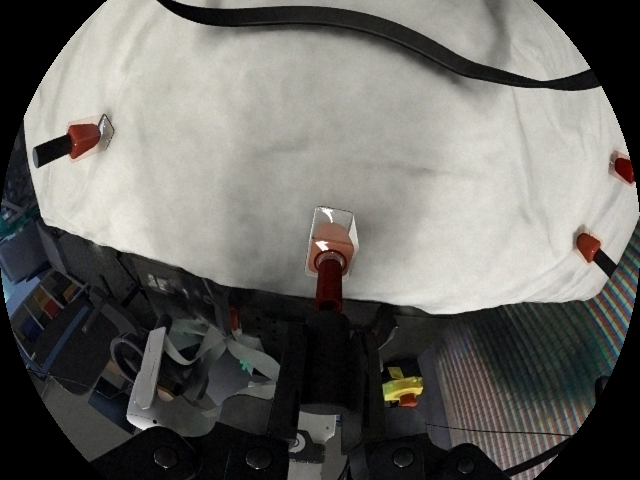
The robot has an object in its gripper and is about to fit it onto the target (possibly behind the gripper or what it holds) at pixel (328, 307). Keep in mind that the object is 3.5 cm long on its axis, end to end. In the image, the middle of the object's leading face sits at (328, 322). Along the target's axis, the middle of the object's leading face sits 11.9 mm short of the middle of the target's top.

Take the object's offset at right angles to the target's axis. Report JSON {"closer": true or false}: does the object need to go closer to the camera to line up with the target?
{"closer": false}
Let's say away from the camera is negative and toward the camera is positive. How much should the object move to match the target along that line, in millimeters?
-4 mm
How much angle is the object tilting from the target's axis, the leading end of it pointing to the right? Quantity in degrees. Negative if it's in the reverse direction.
1
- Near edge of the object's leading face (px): (328, 309)
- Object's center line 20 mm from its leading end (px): (325, 369)
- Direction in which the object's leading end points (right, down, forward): [0.07, -0.54, 0.84]
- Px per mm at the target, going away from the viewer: 1.5
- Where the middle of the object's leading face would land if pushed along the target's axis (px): (329, 300)
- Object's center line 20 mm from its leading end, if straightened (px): (325, 369)
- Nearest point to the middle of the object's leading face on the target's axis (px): (327, 329)
